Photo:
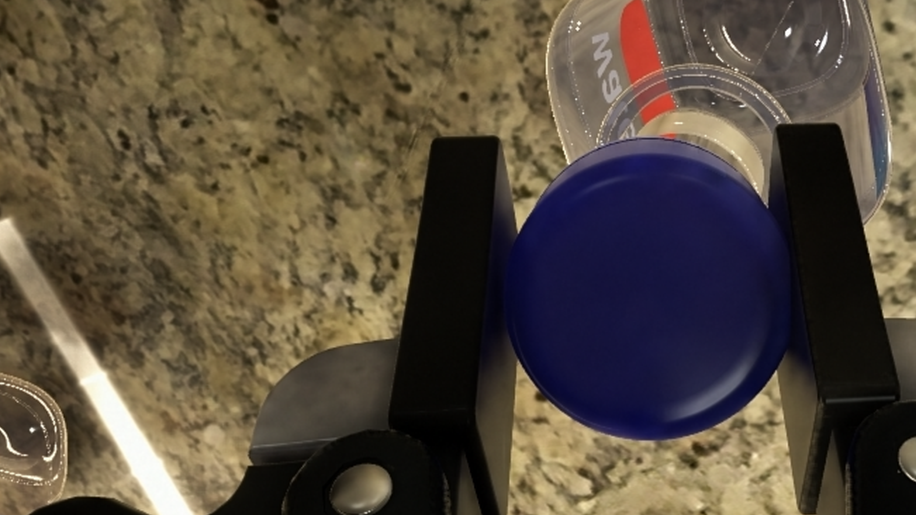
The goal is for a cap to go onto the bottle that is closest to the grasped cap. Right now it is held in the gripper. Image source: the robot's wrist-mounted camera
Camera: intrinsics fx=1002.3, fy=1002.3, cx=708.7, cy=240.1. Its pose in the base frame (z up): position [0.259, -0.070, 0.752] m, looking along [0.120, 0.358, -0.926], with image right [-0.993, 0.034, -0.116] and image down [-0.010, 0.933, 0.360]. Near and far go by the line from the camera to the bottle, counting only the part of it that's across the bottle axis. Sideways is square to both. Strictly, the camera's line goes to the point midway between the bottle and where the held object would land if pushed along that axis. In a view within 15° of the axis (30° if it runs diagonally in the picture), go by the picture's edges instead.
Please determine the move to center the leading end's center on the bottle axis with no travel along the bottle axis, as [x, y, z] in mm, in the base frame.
[-0.6, 0.3, 0.0]

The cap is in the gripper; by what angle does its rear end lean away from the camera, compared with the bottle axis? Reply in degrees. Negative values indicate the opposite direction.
-15

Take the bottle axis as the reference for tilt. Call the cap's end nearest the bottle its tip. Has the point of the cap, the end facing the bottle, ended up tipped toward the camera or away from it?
Away from it

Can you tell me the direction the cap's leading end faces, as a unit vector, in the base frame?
[0.18, 0.19, -0.96]

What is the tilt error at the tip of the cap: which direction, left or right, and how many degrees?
Left, 5°

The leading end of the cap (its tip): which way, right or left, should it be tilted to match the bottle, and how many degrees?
Right, 5°
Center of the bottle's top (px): (679, 207)
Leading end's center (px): (650, 261)
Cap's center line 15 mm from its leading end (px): (651, 288)
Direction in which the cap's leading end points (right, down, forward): [-0.06, -0.17, 0.98]
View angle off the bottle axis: 21°
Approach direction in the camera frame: [0.12, -0.36, 0.93]
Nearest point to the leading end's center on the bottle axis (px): (655, 264)
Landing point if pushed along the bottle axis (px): (675, 205)
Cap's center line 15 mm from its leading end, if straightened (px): (627, 314)
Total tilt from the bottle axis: 15°
